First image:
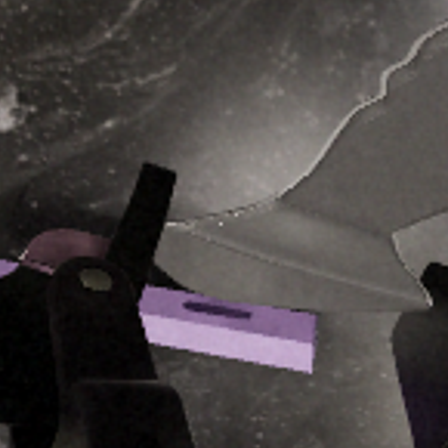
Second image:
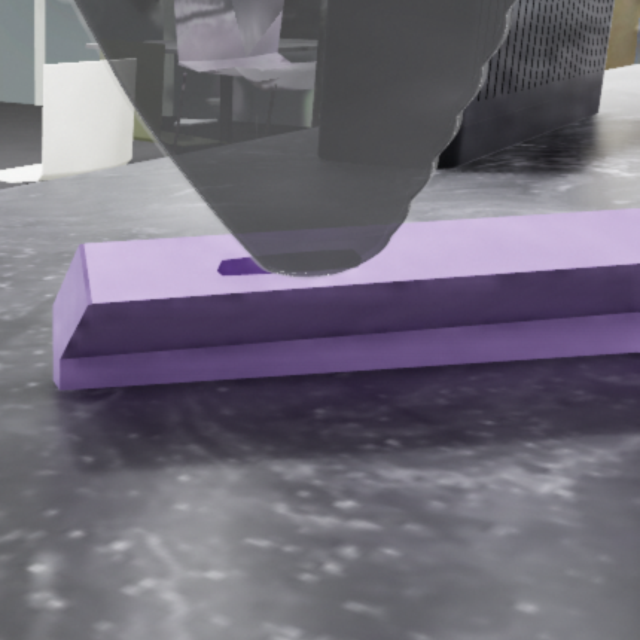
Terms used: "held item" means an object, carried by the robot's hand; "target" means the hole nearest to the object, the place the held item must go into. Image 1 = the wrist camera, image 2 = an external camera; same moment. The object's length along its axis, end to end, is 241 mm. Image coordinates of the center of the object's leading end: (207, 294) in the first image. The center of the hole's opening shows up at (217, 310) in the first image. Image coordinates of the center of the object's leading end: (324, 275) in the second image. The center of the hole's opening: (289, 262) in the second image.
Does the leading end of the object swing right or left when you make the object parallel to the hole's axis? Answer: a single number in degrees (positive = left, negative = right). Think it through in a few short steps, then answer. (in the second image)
Leading end at (324, 275)
50 mm back along its center line: (317, 74)
If it were straight, that would be at (472, 129)
The difference has a component of 136.0 px left
At about 8.03 px/mm, that's 136.0 / 8.03 = 16.9 mm
Its tail end leans asin(16.9 / 50) = 20° that way, so its leading end points right
So: 20

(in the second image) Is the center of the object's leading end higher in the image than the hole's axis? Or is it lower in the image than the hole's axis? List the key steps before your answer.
Leading end at (324, 275), hole at (289, 262)
Gap along the axis ≈ 3.2 mm
Pushed straight in, it lands at (317, 282)
Its miss has a component of 18.3 px down in the image
Scale that way ≈ 5.95 px/mm
Offset = 18.3 / 5.95 = 3.1 mm
So: Lower

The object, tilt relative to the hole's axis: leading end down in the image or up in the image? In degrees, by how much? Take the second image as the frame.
9° down
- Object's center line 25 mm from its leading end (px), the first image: (221, 285)
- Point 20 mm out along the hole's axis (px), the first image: (211, 287)
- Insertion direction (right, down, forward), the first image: [0.05, 0.62, 0.78]
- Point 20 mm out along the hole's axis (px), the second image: (334, 213)
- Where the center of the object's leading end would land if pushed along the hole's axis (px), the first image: (208, 298)
